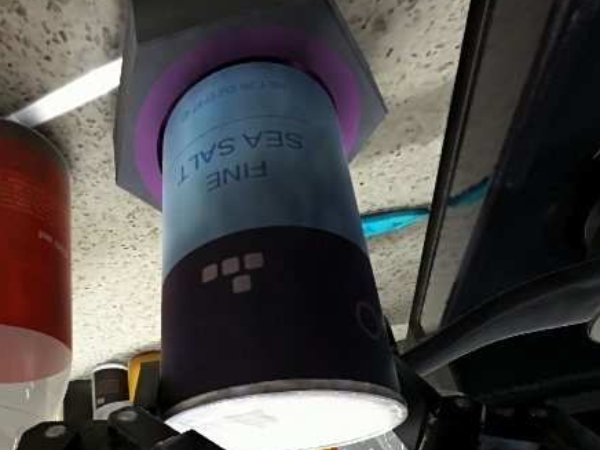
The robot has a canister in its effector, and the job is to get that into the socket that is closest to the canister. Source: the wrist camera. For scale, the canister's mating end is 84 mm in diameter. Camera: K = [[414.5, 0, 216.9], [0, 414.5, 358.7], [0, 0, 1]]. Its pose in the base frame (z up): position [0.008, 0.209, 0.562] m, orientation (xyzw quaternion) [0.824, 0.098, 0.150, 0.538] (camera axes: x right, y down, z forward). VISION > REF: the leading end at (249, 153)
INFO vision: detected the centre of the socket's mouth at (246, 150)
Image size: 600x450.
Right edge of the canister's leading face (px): (338, 129)
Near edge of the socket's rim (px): (225, 62)
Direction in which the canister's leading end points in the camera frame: [-0.05, -0.92, 0.40]
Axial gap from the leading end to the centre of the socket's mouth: 4.1 mm
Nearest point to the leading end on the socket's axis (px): (248, 156)
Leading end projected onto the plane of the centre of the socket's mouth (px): (248, 146)

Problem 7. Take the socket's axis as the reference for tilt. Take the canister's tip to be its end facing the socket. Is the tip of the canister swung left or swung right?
It's swung right.

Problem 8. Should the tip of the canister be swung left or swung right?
It should be swung left.

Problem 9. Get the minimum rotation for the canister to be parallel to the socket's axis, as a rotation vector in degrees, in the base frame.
[-1, 5, 0]

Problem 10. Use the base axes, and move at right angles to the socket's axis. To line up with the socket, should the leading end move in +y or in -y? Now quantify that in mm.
2.2 mm -y

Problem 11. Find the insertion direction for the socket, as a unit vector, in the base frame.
[0.00, 0.00, -1.00]

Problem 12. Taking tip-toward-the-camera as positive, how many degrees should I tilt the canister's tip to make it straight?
2 degrees

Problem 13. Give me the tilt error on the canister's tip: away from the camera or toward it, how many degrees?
Away from the camera, 2°

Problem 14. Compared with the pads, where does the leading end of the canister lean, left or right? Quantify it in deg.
0 degrees
